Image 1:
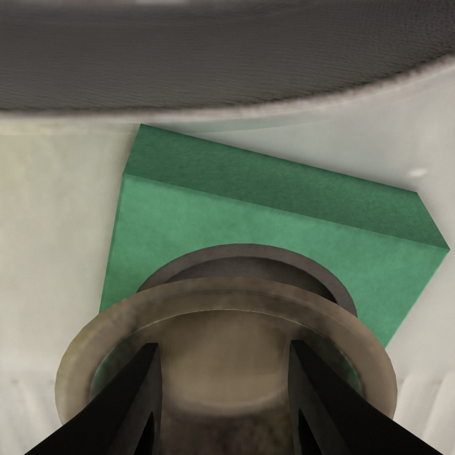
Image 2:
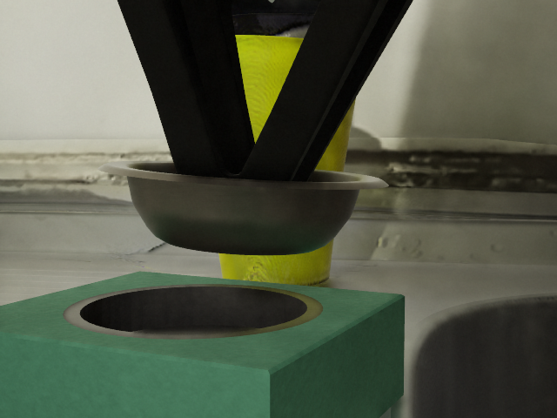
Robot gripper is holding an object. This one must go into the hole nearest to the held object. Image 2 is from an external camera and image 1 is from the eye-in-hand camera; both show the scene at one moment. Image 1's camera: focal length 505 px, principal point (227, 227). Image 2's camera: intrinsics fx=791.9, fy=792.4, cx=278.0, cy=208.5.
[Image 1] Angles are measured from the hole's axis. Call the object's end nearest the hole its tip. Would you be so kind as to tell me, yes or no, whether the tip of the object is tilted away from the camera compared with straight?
Yes
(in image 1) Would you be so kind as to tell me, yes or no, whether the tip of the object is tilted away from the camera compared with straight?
Yes
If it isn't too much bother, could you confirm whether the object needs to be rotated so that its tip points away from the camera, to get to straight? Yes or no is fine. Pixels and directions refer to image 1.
No
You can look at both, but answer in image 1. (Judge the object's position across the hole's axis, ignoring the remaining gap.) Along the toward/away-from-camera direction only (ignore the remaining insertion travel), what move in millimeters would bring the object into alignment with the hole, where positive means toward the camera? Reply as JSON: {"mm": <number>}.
{"mm": -10.6}
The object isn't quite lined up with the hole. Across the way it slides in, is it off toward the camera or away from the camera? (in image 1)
toward
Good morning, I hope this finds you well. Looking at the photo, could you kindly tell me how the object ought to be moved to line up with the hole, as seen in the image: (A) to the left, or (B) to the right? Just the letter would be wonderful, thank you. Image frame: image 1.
B
